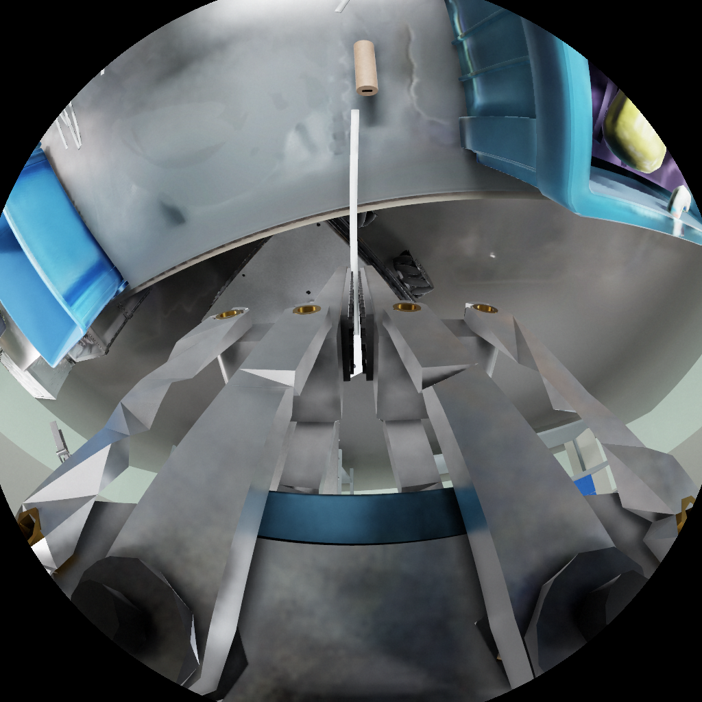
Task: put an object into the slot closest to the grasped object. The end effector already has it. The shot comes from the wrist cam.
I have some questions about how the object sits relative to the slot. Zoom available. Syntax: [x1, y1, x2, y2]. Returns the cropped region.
[300, 60, 400, 160]
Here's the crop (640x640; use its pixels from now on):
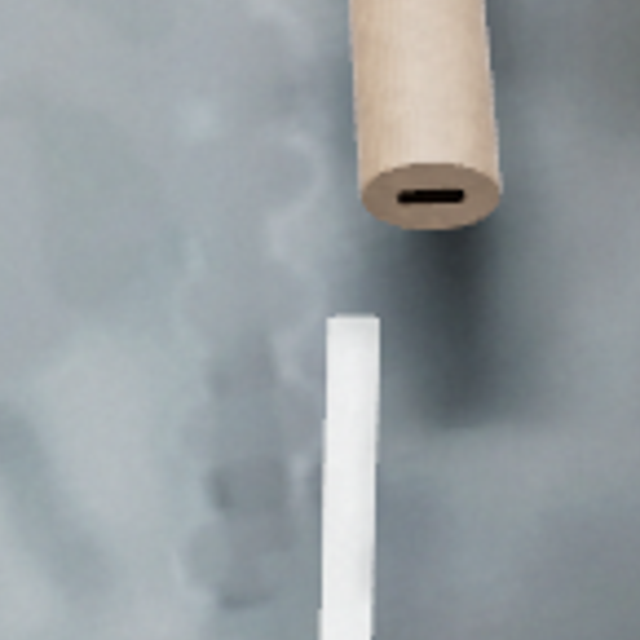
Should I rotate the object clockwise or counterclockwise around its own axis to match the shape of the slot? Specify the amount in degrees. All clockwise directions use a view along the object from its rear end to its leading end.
Can't tell exactly from this view: somewhere between 17° clockwise and 18° counterclockwise. A closer look or another angle would help.
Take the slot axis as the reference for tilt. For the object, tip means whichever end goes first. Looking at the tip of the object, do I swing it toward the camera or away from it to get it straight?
Away
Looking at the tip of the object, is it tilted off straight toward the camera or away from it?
Toward
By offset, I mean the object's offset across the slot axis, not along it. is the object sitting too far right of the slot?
no
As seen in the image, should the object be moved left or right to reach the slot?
Right
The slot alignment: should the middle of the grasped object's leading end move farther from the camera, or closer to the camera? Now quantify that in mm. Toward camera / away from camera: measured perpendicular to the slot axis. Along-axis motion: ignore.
Farther, 4.8 mm
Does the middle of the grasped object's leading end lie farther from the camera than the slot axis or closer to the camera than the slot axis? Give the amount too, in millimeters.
Closer, 4.8 mm
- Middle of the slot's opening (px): [430, 196]
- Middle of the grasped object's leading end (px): [353, 318]
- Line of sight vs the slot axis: 54°
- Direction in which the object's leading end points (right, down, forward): [-0.01, -0.79, -0.61]
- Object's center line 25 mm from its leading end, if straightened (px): [366, 615]
